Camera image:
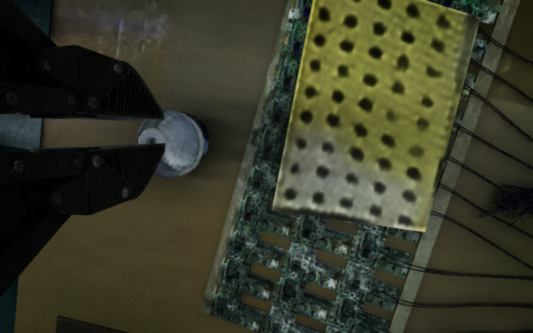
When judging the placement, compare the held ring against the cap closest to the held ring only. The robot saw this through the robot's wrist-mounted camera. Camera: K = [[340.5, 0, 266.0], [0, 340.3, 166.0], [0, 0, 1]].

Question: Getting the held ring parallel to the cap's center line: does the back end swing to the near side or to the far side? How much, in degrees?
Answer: 6.3° to the far side
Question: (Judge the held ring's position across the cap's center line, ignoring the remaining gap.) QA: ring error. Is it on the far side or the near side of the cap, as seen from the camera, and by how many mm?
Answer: Near side, 7.5 mm
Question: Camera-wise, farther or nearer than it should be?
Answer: Nearer
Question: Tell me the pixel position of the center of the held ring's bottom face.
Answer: (154, 142)
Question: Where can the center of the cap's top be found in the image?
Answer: (166, 144)
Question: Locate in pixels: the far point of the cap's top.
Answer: (134, 144)
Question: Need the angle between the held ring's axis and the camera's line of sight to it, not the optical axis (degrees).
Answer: 21.6
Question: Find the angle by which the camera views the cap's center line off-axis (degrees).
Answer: 25.4
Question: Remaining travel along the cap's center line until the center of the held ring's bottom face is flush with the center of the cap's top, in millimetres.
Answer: 31.5 mm
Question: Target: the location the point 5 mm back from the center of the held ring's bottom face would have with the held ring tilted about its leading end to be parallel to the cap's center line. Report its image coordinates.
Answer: (150, 142)
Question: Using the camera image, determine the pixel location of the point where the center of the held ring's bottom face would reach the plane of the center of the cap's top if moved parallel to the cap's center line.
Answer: (177, 143)
